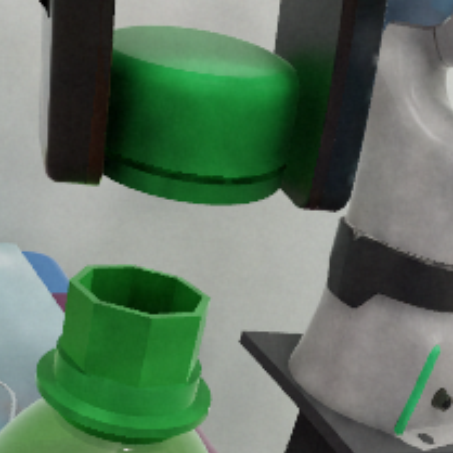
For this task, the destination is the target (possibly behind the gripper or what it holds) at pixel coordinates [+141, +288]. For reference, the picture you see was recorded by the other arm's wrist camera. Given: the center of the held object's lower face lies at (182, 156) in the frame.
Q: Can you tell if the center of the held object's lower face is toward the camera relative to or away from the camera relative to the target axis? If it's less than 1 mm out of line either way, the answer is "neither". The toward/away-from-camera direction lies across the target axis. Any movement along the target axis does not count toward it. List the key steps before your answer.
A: Leading end at (182, 156), target at (141, 288)
Gap along the axis ≈ 24.7 mm
Pushed straight on, it lands at (156, 311)
Its miss has a component of 19.7 px toward the camera
Scale that way ≈ 2.18 px/mm
Offset = 19.7 / 2.18 = 9.0 mm
Final answer: Toward
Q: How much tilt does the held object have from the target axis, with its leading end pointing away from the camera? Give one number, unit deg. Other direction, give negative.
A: 14
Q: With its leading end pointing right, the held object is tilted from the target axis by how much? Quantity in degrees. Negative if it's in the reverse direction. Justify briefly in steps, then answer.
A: Leading end at (182, 156)
10 mm back along its center line: (190, 91)
If it were straight, that would be at (191, 88)
The difference has a component of 1.0 px left
At about 7.21 px/mm, that's 1.0 / 7.21 = 0.1 mm
Its upper end leans asin(0.1 / 10) = 1° that way, so its leading end points right
Final answer: 1
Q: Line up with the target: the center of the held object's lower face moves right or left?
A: Left
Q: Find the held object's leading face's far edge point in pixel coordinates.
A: (185, 121)
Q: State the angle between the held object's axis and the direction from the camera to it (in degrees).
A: 67
